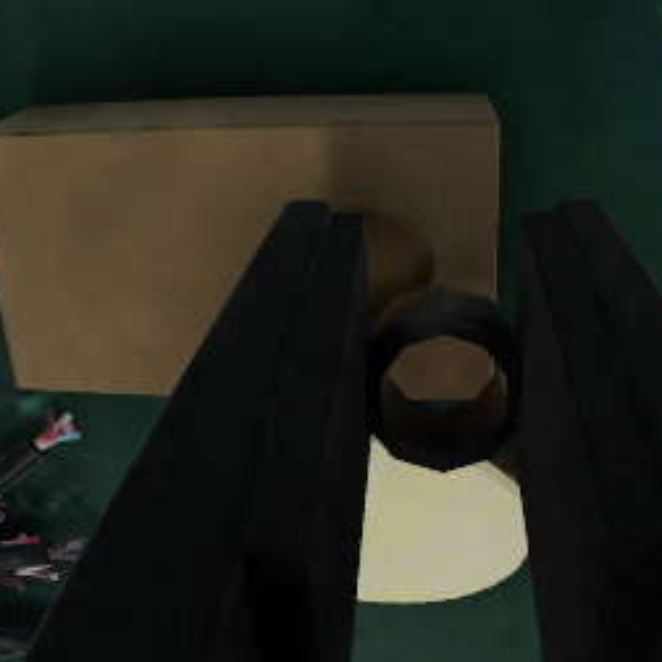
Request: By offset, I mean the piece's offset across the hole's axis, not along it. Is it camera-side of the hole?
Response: No.
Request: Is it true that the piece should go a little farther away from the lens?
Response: No
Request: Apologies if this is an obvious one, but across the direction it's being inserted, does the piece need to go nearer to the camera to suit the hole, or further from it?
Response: nearer
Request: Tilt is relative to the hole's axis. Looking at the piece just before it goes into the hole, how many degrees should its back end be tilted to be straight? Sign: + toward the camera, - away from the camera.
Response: -9°
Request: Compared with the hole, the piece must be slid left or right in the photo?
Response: Left
